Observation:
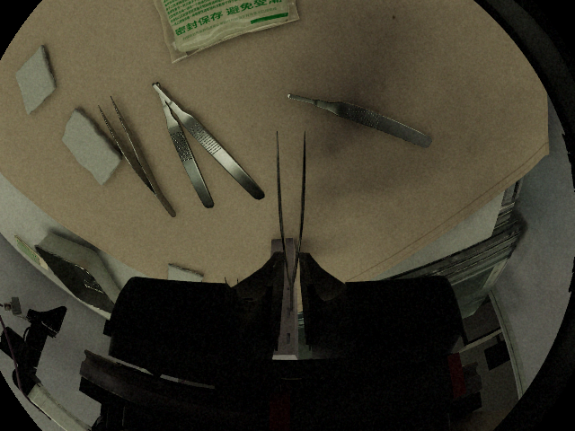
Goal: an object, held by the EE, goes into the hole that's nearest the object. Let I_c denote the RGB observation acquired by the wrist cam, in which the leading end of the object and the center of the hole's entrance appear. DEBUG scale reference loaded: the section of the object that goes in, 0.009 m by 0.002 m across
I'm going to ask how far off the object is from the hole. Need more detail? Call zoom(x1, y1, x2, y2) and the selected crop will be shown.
zoom(250, 260, 350, 360)
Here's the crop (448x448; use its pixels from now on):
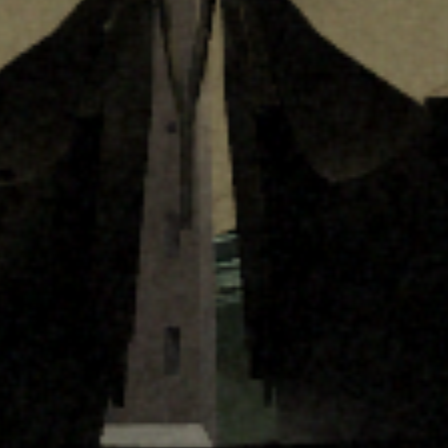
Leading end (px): (185, 222)
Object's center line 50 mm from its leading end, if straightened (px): (147, 88)
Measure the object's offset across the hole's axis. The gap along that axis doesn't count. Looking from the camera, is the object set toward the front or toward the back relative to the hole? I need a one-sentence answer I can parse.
It is set toward the front.
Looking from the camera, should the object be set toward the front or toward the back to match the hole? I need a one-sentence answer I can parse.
It should be set toward the back.
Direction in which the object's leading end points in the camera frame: [0.01, 0.83, 0.56]
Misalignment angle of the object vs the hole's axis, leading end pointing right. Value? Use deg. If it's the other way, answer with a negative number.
-9
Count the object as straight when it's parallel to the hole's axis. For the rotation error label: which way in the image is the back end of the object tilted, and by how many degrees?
Right, 9°
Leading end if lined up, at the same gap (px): (165, 214)
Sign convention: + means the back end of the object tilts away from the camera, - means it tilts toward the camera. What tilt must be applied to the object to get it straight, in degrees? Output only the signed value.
-8
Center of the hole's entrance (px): (172, 234)
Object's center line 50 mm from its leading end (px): (185, 38)
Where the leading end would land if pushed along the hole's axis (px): (191, 241)
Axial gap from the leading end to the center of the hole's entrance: 10.0 mm
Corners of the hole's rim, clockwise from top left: (165, 212), (179, 211), (179, 257), (165, 258)
